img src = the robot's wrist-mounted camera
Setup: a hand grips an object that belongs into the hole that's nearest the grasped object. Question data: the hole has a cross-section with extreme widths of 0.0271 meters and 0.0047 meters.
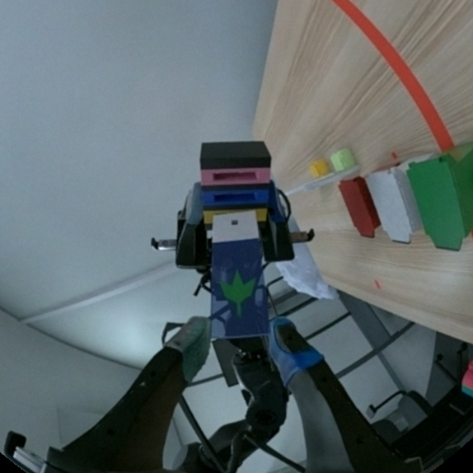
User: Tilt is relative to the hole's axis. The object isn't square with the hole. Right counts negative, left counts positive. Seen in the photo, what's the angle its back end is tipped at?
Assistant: 2°
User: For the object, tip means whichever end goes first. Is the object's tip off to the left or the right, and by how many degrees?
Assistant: The right, 2°
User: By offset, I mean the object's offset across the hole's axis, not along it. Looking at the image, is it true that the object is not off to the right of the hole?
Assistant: Yes
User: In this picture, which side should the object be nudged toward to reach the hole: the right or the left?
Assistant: It should be nudged toward the right.
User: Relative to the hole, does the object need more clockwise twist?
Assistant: Yes.
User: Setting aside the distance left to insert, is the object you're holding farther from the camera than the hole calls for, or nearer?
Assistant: Farther
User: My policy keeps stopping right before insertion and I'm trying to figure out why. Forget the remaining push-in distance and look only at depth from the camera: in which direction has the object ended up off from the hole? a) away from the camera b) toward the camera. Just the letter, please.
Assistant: a
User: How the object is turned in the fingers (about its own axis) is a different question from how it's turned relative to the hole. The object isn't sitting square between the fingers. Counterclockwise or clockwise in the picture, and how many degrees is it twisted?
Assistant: Counterclockwise, 6°
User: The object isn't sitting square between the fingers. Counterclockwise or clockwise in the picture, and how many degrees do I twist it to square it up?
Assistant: Clockwise, 6°
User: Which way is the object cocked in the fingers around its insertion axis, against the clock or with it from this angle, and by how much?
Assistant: Against the clock, 6°
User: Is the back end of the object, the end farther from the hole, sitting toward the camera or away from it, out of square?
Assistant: Away from it
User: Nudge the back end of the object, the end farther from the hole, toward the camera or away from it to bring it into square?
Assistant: Toward the camera
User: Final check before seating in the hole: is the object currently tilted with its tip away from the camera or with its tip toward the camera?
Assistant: It is tilted with its tip 5° toward the camera.
